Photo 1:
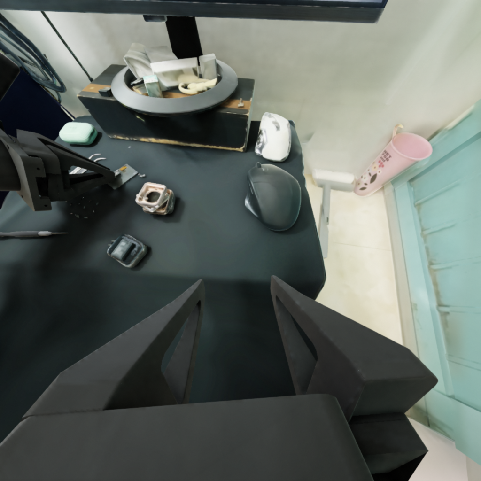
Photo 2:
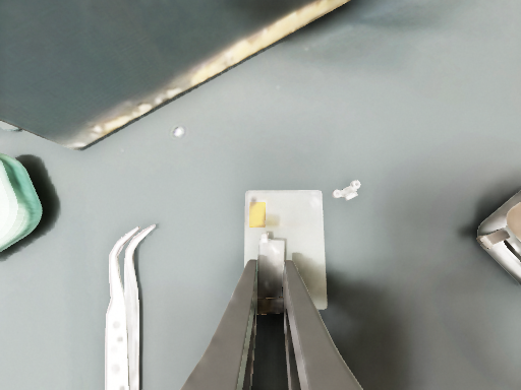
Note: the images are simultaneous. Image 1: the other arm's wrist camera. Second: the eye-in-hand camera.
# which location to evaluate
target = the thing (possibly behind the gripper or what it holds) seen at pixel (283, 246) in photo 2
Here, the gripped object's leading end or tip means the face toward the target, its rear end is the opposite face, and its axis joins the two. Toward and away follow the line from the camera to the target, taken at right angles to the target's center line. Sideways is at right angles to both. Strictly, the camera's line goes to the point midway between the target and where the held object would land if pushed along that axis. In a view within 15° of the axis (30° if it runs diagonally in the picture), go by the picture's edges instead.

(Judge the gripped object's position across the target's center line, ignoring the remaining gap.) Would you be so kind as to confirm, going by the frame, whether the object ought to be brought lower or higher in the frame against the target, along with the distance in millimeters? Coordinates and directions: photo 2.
Higher, 10.9 mm
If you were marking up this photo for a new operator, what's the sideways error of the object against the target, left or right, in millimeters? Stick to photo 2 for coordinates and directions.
Left, 6.0 mm
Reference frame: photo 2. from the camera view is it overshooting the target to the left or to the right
to the left
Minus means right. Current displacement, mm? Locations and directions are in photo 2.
6.0 mm
